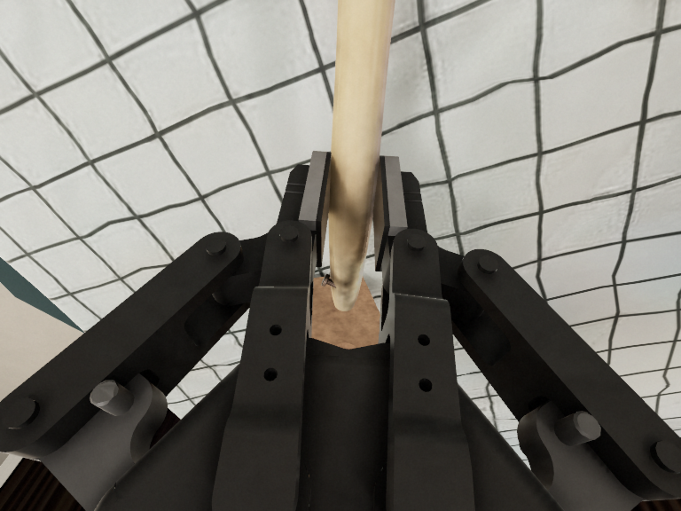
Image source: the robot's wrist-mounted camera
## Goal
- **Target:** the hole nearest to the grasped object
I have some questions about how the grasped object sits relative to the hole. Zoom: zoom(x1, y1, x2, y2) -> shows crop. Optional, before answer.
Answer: zoom(270, 200, 470, 400)
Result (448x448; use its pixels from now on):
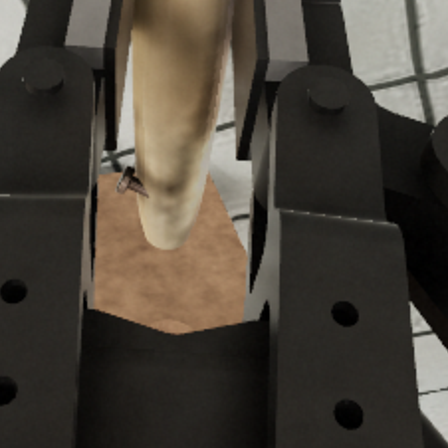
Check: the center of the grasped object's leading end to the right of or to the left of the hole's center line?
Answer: left
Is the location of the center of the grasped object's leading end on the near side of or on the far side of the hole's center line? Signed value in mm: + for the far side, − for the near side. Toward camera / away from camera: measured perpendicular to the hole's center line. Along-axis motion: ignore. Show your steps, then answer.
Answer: Leading end at (166, 232), hole at (168, 348)
Gap along the axis ≈ 30.3 mm
Pushed straight in, it lands at (158, 318)
Its miss has a component of 28.4 px to the far side
Scale that way ≈ 3.35 px/mm
Offset = 28.4 / 3.35 = 8.5 mm
Answer: 8.5
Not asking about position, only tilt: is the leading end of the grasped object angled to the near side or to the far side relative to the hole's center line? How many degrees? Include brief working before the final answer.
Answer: Leading end at (166, 232)
50 mm back along its center line: (180, 47)
If it were straight, that would be at (185, 41)
The difference has a component of 6.0 px to the near side
At about 2.8 px/mm, that's 6.0 / 2.8 = 2.1 mm
Its back end leans asin(2.1 / 50) = 2° that way, so its leading end points to the far side
Answer: far side, 2 degrees
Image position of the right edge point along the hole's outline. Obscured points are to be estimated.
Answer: (204, 352)
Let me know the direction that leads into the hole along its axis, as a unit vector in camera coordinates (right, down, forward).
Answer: [-0.06, 0.80, 0.60]
